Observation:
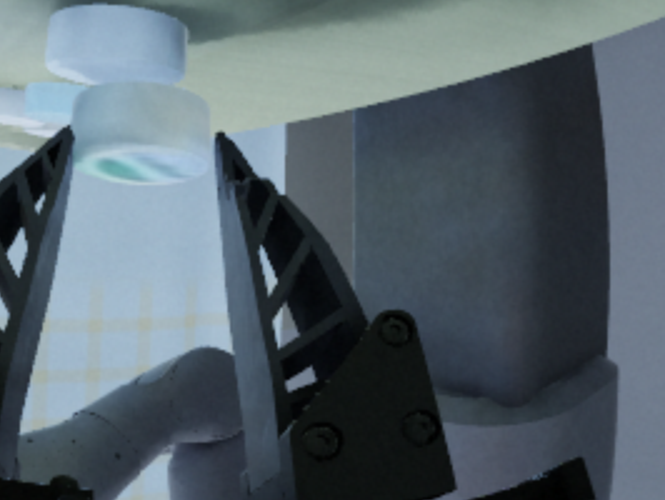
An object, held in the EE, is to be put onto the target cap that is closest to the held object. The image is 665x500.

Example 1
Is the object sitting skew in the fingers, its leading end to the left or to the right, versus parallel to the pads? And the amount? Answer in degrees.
0.9 degrees left

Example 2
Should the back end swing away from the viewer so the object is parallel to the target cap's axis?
yes

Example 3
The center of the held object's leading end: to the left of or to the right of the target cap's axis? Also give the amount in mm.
7 mm right

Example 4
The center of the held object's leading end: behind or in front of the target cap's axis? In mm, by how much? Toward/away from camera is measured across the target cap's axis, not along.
Can't tell exactly from this view: somewhere between 2 mm in front and 11 mm behind. I'd look again from closer, or from another side.
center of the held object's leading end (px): (141, 109)
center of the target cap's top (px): (114, 76)
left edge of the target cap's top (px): (45, 69)
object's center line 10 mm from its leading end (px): (139, 148)
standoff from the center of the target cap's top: 8 mm
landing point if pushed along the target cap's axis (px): (143, 78)
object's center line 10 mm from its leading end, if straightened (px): (139, 150)
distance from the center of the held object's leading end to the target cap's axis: 7 mm
